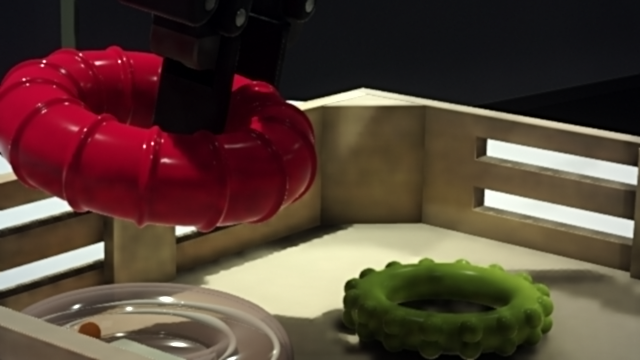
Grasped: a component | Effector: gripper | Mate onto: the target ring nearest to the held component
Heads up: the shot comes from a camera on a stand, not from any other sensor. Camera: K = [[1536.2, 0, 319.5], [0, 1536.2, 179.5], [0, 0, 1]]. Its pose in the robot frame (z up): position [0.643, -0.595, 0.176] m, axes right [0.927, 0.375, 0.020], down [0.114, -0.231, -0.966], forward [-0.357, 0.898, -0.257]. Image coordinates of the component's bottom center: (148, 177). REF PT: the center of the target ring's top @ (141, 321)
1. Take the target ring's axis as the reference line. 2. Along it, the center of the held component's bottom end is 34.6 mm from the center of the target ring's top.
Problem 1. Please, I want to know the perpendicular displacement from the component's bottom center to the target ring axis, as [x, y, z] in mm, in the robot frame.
[10.2, -24.0, 0.0]

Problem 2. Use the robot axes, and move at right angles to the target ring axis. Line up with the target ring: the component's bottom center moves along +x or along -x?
+x

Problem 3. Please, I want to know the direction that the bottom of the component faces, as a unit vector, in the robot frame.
[-0.20, 0.03, -0.98]

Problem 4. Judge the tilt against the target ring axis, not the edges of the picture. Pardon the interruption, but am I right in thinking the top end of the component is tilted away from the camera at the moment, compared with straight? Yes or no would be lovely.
No

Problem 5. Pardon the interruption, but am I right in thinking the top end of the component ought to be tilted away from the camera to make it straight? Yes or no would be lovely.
Yes

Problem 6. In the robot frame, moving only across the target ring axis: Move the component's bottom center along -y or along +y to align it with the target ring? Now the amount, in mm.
24.0 mm -y

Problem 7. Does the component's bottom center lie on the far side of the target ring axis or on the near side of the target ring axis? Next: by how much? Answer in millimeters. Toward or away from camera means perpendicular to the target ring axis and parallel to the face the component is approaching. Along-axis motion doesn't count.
26.0 mm to the far side

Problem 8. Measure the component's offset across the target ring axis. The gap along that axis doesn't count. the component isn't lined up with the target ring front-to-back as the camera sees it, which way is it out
back, away from the camera

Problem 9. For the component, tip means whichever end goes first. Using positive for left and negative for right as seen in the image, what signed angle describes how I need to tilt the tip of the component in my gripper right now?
-9°

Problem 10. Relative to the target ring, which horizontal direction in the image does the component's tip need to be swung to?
Right

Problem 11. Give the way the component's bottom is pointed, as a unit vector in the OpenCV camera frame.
[-0.19, 0.92, 0.35]

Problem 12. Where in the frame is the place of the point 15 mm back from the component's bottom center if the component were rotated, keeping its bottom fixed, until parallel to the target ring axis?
(148, 126)

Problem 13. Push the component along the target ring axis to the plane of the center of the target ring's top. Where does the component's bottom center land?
(149, 290)
